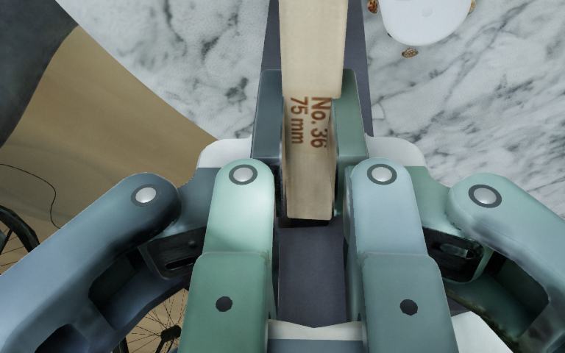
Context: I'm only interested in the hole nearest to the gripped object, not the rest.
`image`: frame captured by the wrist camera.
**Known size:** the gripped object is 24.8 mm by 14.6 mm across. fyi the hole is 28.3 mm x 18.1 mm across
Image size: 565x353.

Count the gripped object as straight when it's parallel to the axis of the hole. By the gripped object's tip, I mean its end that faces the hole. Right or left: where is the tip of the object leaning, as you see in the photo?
left
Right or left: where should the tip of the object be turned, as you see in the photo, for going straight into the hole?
right
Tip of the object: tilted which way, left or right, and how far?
11.3° to the left
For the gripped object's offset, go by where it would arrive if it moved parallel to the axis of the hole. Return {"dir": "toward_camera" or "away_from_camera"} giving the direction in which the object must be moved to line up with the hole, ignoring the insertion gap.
{"dir": "away_from_camera"}
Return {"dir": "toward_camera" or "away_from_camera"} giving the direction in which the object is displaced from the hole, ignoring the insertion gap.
{"dir": "toward_camera"}
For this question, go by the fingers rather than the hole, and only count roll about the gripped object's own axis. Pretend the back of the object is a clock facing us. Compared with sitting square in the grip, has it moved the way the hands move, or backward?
It has moved the way the hands move, 3.7°.
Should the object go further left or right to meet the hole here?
left
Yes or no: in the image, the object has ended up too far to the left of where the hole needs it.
No
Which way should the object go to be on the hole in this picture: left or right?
left
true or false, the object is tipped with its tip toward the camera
true
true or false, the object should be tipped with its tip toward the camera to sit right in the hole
false
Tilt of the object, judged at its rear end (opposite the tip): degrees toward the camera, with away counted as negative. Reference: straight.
-7.0°
